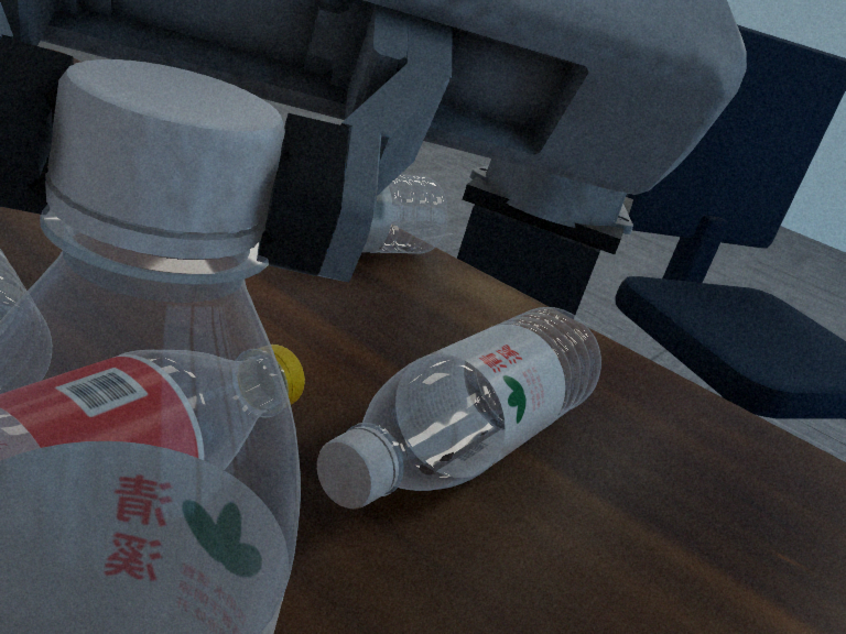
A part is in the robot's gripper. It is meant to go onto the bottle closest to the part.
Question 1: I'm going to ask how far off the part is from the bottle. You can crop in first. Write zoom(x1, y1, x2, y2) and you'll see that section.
zoom(0, 0, 470, 470)
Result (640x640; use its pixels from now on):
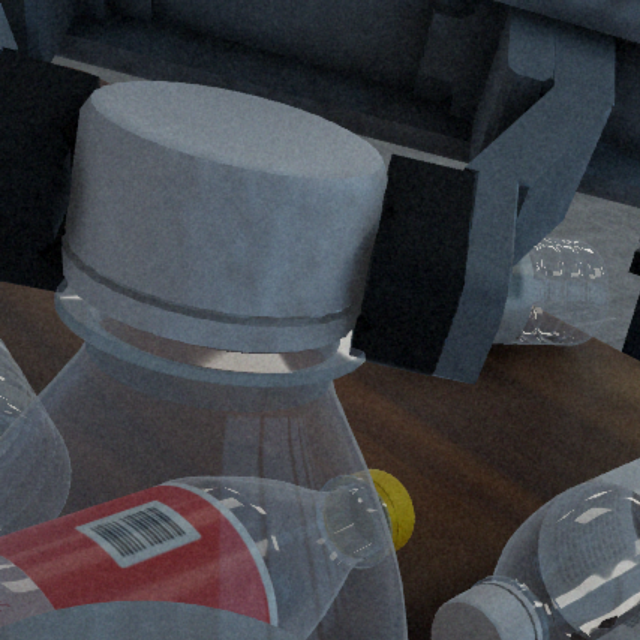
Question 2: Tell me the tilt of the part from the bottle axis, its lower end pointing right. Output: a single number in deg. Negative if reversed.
0
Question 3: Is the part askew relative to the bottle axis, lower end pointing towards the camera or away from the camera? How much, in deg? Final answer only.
Away, 1°
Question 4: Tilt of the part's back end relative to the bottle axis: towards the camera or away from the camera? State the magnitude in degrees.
Towards, 1°
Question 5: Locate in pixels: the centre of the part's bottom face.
(217, 289)
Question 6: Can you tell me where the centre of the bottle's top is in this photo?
(222, 302)
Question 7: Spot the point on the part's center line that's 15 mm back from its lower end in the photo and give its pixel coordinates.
(238, 156)
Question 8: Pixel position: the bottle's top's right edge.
(372, 328)
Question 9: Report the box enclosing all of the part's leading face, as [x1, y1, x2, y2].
[61, 234, 359, 353]
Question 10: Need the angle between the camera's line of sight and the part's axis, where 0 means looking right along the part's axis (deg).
68°
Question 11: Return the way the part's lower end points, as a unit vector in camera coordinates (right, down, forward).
[-0.28, 0.87, 0.42]
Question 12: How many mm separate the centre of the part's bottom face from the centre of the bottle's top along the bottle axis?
1.3 mm
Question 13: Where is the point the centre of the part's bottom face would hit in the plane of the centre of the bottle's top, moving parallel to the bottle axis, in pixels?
(215, 300)
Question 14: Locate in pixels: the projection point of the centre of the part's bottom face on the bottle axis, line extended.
(223, 291)
